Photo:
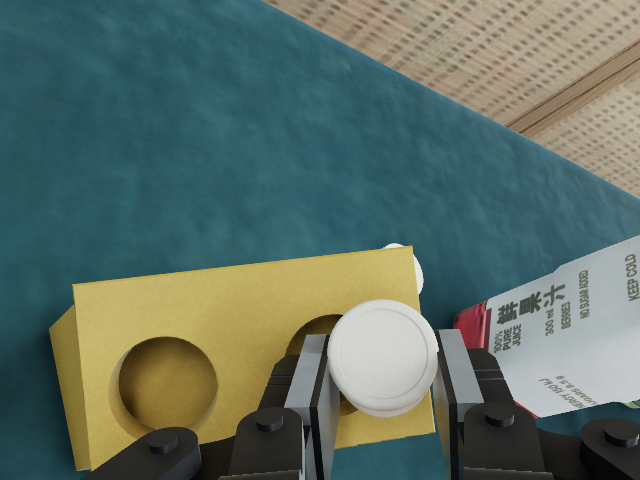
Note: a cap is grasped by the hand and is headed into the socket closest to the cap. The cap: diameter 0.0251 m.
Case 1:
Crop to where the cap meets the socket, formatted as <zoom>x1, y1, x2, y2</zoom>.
<zoom>210, 130, 540, 460</zoom>
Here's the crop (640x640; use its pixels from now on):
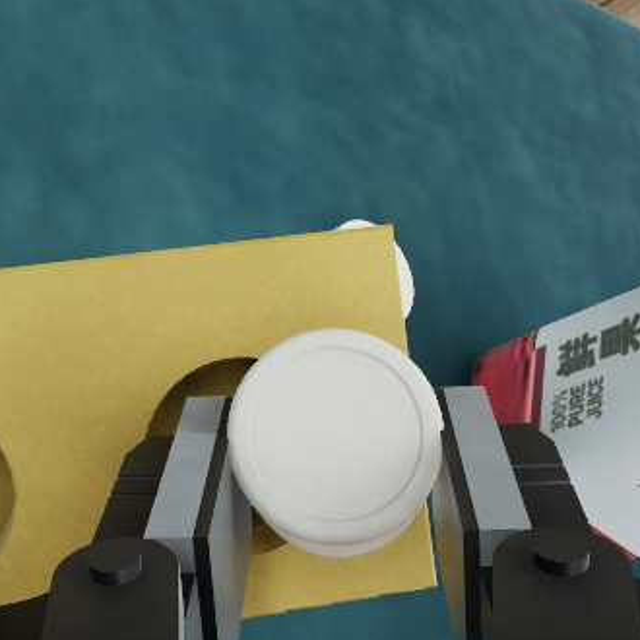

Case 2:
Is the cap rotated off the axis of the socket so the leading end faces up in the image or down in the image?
Down

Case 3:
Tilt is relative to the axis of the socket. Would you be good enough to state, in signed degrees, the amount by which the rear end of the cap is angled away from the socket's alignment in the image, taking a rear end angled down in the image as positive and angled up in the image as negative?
-16°

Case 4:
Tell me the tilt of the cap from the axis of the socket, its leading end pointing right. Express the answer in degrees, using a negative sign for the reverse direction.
15

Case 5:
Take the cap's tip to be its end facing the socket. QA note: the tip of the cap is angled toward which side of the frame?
Right
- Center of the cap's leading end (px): x=337, y=462
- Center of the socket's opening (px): x=241, y=456
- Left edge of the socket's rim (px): x=142, y=458
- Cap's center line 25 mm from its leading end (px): x=334, y=433
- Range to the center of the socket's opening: 17.1 cm
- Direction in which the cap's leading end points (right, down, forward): [0.11, 0.33, 0.94]

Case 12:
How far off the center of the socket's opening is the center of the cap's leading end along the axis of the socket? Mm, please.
Unclear when looking along the axis: roughly 3 to 21 mm. A look from the side would settle it.
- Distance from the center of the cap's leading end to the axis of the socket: 12 mm
